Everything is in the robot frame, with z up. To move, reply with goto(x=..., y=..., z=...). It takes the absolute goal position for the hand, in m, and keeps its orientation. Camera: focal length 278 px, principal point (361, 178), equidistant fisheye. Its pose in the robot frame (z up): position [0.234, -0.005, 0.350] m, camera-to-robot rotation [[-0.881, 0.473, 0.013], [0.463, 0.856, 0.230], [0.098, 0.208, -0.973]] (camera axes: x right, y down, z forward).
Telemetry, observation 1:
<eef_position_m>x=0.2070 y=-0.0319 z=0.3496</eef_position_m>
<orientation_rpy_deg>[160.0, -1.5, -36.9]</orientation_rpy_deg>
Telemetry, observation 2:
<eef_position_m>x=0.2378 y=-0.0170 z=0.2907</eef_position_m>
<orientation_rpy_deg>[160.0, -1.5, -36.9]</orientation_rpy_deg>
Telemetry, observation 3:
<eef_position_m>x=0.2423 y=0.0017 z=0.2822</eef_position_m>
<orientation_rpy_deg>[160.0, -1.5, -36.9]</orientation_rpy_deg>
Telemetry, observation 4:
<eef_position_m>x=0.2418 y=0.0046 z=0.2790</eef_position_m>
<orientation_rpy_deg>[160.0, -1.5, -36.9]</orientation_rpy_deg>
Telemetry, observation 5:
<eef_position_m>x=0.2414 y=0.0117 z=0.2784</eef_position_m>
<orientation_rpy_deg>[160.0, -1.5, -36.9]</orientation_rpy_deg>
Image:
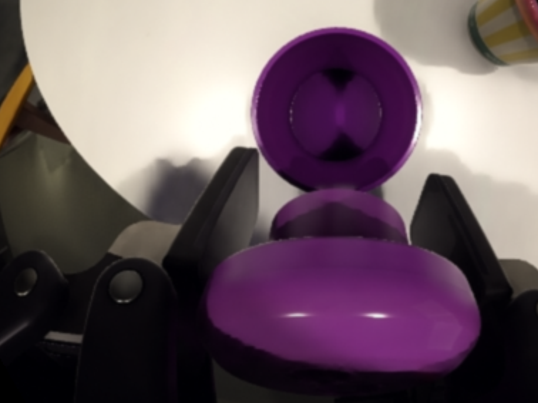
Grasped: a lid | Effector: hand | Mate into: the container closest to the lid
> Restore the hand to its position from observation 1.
goto(x=0.2070, y=-0.0319, z=0.3496)
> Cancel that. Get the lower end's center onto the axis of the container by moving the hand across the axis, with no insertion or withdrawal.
goto(x=0.2285, y=-0.0121, z=0.2784)
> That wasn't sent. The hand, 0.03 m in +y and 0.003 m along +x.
goto(x=0.2444, y=0.0417, z=0.2784)
